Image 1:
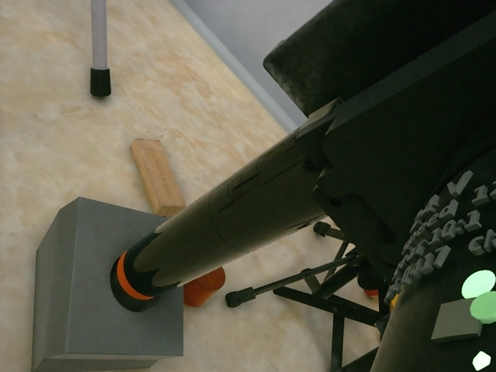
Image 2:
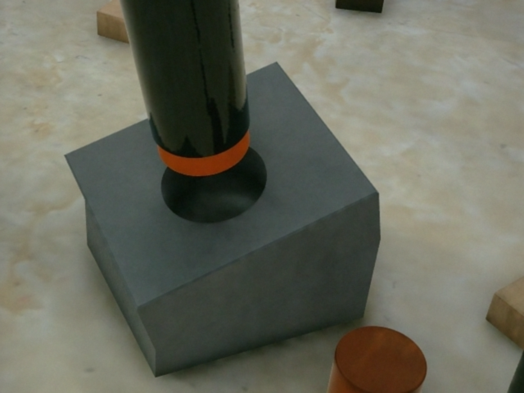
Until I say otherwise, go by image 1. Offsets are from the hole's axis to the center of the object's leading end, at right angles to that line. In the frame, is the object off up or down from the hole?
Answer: up
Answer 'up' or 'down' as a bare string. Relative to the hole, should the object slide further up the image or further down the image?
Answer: down
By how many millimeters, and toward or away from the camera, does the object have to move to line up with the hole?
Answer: 4.6 mm away from the camera.
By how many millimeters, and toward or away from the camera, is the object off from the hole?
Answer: 4.6 mm toward the camera.
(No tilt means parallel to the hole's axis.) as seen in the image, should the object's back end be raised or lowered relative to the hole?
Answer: it should be lowered.
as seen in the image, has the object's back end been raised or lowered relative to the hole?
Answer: it's been raised.
